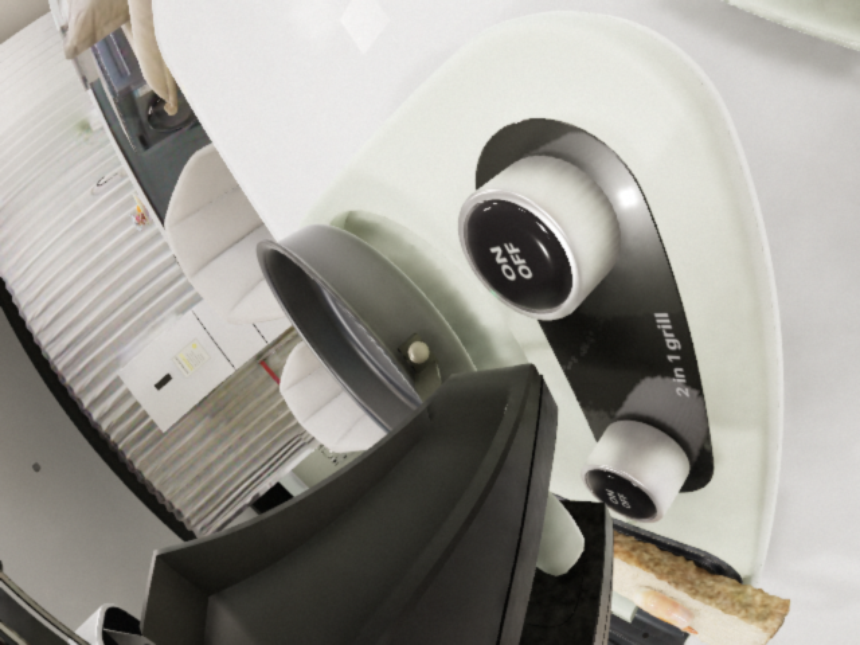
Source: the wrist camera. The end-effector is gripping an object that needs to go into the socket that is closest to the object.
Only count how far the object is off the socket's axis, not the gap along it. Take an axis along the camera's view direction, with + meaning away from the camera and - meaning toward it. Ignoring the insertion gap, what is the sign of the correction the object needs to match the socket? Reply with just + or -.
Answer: -

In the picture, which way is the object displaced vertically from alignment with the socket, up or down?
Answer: Up
